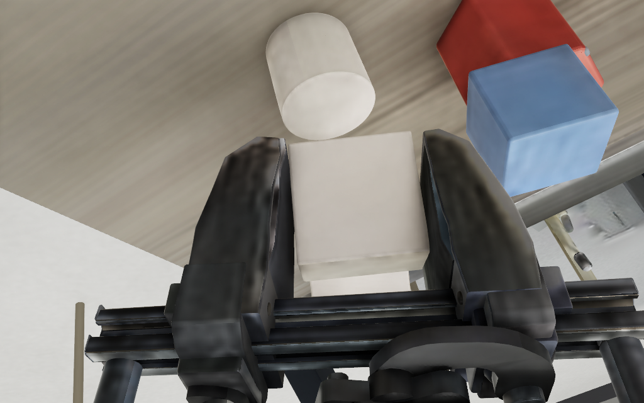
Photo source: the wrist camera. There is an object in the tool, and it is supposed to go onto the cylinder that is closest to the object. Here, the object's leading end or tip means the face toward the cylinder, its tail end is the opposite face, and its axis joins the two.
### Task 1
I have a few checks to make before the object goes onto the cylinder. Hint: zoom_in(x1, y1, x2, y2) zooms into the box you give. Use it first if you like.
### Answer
zoom_in(190, 40, 510, 360)
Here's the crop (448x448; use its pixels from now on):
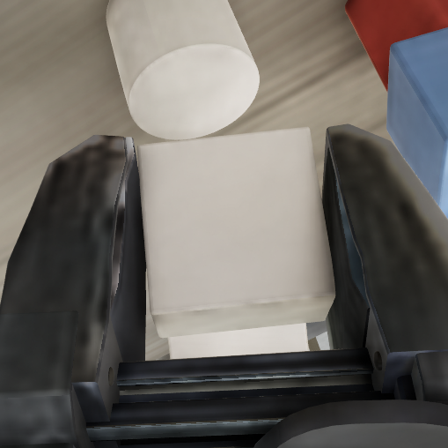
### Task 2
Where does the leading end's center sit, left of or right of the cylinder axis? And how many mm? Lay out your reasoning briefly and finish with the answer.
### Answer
Leading end at x=224, y=207, cylinder at x=195, y=96
Gap along the axis ≈ 31.4 mm
Pushed straight on, it lands at x=187, y=99
Its miss has a component of 8.0 px left
Scale that way ≈ 4.48 px/mm
Offset = 8.0 / 4.48 = 1.8 mm
Final answer: left, 1.8 mm
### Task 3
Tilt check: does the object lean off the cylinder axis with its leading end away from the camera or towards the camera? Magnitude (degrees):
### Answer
towards, 13°
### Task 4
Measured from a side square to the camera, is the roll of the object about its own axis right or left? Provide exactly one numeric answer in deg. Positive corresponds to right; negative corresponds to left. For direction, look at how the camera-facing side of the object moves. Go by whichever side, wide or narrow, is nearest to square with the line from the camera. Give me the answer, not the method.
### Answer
2
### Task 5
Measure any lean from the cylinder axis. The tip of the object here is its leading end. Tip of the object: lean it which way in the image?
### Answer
Left
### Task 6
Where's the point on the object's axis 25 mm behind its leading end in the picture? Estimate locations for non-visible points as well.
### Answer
x=238, y=329
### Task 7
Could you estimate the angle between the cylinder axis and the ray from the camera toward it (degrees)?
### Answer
46°
